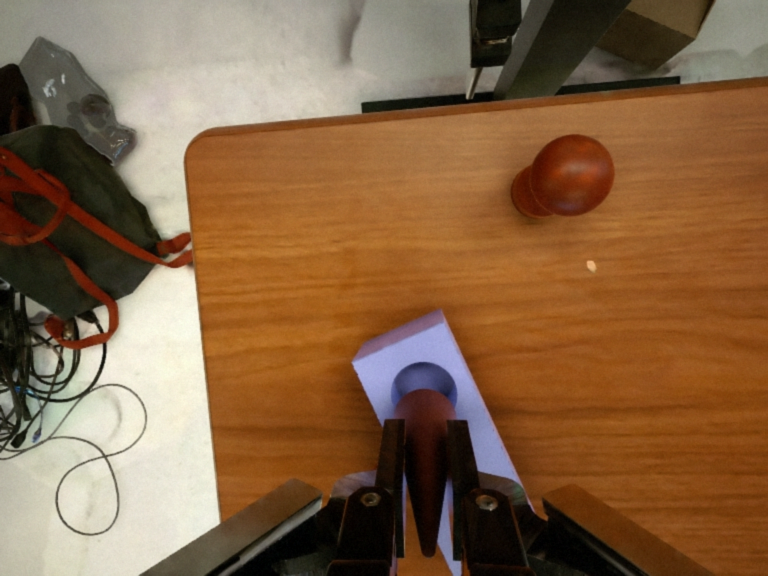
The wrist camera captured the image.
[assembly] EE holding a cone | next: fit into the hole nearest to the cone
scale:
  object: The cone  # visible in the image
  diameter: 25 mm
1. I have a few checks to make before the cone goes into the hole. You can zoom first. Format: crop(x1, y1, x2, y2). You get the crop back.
crop(280, 246, 610, 576)
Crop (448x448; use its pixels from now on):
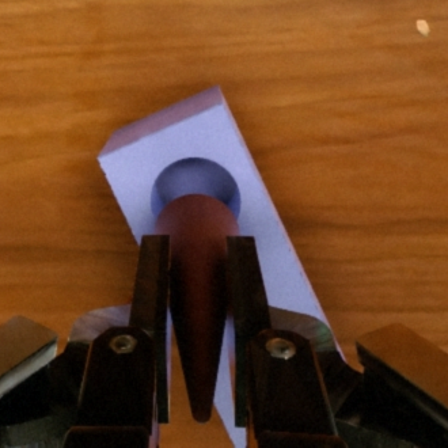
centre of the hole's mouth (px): (195, 201)
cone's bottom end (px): (196, 235)
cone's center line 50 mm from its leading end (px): (198, 331)
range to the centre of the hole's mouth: 18.5 cm
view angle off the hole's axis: 18.7°
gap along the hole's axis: 0.003 m
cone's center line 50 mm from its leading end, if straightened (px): (196, 327)
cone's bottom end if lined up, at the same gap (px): (195, 204)
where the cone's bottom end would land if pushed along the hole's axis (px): (196, 231)
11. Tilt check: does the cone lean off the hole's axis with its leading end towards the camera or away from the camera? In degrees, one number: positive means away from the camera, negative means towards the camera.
-1.0
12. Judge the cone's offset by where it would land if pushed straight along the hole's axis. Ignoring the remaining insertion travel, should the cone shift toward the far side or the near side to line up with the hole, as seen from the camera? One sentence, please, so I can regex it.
It should shift toward the near side.
